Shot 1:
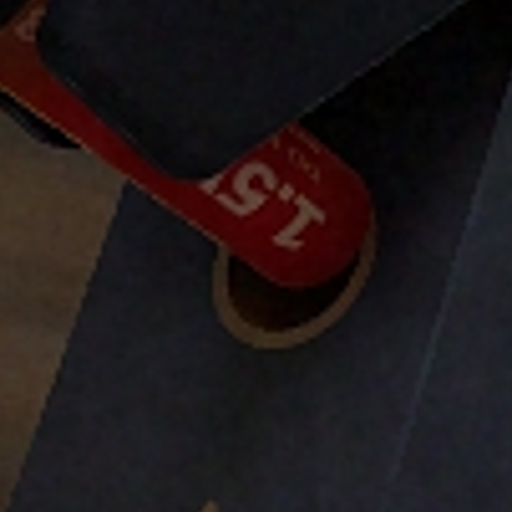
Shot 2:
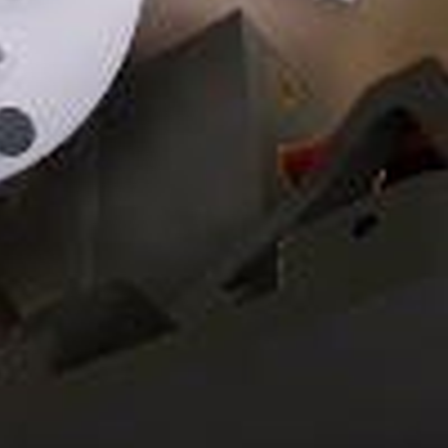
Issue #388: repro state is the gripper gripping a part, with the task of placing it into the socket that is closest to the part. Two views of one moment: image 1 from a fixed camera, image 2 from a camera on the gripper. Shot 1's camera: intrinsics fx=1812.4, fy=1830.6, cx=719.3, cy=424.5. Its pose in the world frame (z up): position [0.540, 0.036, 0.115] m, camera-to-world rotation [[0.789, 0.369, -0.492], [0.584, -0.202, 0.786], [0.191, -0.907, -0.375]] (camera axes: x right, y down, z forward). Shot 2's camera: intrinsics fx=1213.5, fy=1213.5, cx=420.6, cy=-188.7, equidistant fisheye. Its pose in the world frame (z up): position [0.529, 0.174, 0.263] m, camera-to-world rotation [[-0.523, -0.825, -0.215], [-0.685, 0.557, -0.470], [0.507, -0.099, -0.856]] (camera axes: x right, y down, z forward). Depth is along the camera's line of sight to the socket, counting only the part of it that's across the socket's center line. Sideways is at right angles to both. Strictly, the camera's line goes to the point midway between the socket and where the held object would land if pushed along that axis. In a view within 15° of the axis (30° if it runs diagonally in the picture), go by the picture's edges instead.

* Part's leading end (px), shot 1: [316, 229]
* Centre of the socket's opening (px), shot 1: [293, 257]
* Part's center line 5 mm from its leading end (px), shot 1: [277, 198]
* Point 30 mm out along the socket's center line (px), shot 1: [7, 52]
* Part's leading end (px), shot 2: [298, 181]
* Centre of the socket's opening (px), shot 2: [300, 179]
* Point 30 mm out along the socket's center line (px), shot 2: [446, 98]
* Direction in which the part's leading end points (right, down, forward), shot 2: [-0.85, 0.52, 0.09]
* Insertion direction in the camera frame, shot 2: [-0.85, 0.52, 0.08]
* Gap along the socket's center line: 0.4 mm
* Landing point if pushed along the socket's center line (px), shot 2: [296, 182]
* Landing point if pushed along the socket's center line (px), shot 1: [319, 231]
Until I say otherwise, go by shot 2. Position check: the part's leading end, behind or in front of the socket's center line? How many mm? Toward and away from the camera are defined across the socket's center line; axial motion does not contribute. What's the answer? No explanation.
2.8 mm in front
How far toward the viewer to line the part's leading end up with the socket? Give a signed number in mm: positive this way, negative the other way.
-2.8
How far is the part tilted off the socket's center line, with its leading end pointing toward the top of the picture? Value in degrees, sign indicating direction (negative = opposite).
+0.1
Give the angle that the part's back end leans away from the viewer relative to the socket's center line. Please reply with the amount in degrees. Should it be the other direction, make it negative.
-0.6
